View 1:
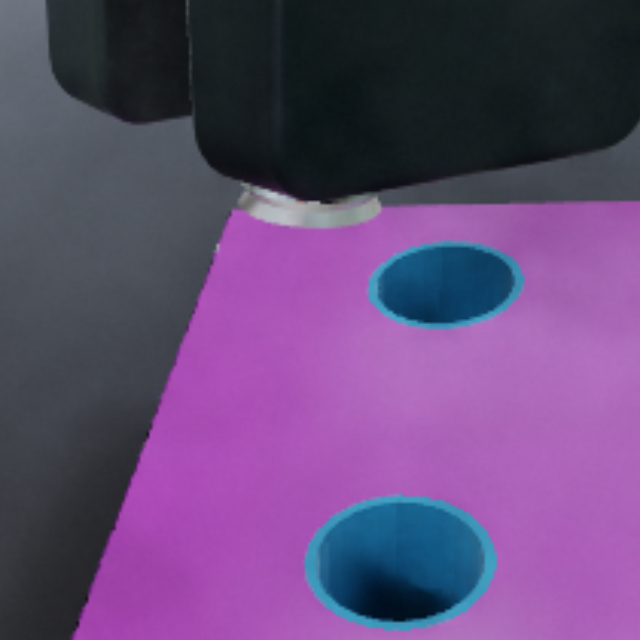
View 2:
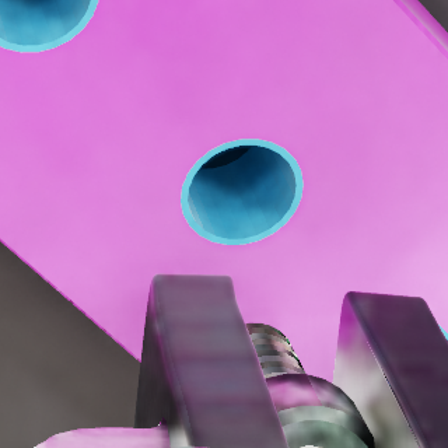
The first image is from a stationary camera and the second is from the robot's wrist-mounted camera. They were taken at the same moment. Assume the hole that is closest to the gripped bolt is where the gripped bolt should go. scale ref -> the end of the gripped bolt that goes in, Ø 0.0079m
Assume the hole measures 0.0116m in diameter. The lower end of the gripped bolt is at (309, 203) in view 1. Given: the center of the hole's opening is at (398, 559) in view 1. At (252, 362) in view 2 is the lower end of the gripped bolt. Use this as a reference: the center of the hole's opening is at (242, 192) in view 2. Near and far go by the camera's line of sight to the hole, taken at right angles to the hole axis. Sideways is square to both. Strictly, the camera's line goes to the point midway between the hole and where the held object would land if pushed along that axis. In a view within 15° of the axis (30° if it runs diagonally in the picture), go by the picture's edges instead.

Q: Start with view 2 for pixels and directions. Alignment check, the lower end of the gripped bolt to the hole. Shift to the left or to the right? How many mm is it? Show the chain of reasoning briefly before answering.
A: Leading end at (252, 362), hole at (242, 192)
Gap along the axis ≈ 25.5 mm
Pushed straight in, it lands at (192, 211)
Its miss has a component of 53.5 px to the left
Scale that way ≈ 9.48 px/mm
Offset = 53.5 / 9.48 = 5.6 mm
So: right, 5.6 mm
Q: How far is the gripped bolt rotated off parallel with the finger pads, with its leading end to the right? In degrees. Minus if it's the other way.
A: -2
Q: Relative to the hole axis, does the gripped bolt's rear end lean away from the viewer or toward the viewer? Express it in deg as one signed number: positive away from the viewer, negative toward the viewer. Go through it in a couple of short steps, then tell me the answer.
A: If it were straight, the gripped bolt would be seen about 41° from end-on
It's seen about 26° from end-on
Its rear end leans 41 - 26 = 15° toward the viewer, so its leading end points away from the viewer
So: -15
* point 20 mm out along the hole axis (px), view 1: (400, 312)
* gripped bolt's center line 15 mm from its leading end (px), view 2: (286, 436)
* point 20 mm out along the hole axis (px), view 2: (293, 306)
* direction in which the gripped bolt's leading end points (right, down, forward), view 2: [-0.05, -0.19, 0.98]
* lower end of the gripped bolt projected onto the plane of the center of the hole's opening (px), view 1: (329, 534)
